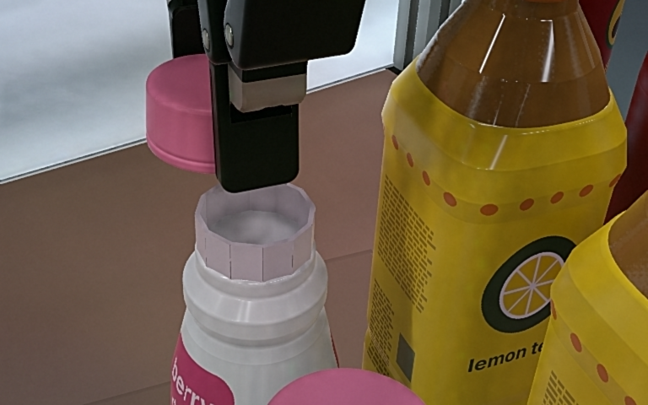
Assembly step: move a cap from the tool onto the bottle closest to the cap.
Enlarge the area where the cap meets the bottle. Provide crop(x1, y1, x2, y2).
crop(70, 80, 370, 380)
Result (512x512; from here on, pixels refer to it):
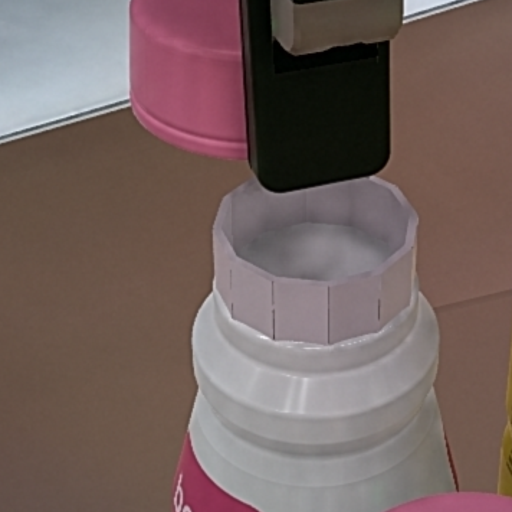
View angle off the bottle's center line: 53°
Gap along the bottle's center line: 12.7 mm

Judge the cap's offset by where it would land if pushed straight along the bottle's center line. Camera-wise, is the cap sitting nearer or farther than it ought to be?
farther

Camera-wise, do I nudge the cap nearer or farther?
nearer
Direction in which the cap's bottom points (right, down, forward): [-0.08, 0.84, 0.53]

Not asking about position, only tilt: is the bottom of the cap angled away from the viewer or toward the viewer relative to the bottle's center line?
Toward
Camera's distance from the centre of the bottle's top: 25.4 cm
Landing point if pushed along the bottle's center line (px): (251, 165)
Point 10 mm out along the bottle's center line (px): (316, 172)

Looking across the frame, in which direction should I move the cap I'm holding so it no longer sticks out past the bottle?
To the right.

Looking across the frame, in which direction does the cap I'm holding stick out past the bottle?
To the left.
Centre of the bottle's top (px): (316, 221)
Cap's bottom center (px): (249, 103)

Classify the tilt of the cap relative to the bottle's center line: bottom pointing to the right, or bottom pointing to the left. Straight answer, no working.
Left

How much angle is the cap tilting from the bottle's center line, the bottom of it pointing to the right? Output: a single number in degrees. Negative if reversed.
-2
